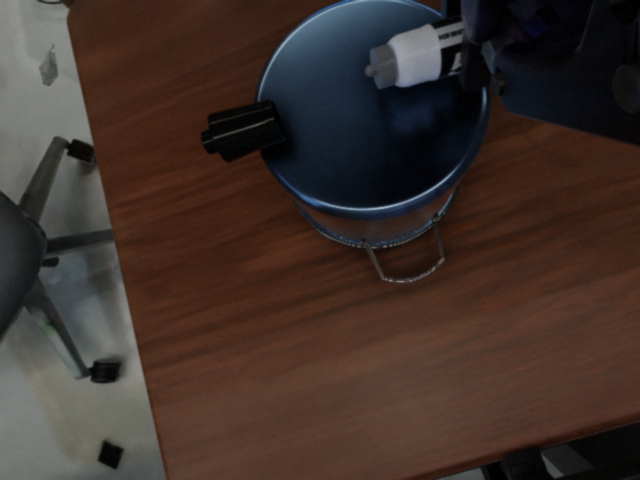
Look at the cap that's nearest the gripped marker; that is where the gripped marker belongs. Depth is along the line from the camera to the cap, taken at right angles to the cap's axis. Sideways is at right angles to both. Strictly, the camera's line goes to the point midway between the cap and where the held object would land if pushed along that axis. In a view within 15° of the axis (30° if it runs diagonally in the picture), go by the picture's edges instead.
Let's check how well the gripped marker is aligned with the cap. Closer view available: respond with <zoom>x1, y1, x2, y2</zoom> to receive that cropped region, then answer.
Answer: <zoom>160, 0, 490, 330</zoom>
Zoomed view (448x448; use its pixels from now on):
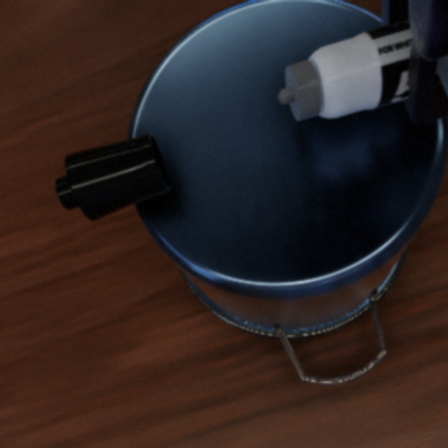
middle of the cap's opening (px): [160, 162]
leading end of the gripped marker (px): [278, 98]
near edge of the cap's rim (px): [157, 163]
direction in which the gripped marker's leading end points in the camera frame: [-0.96, 0.27, 0.03]
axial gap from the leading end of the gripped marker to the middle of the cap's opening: 34 mm
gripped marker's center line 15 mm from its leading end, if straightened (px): [337, 78]
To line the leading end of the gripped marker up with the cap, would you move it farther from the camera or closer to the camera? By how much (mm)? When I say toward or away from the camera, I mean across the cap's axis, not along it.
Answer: Can't tell exactly from this view: somewhere between 6 mm closer and 7 mm farther. A closer look or another angle would help.
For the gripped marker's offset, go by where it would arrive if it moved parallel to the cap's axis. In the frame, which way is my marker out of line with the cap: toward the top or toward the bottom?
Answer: top
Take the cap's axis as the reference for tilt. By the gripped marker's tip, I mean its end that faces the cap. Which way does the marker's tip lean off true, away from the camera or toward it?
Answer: Toward
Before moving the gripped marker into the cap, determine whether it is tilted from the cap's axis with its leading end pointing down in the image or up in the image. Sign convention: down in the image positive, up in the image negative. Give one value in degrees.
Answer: -2
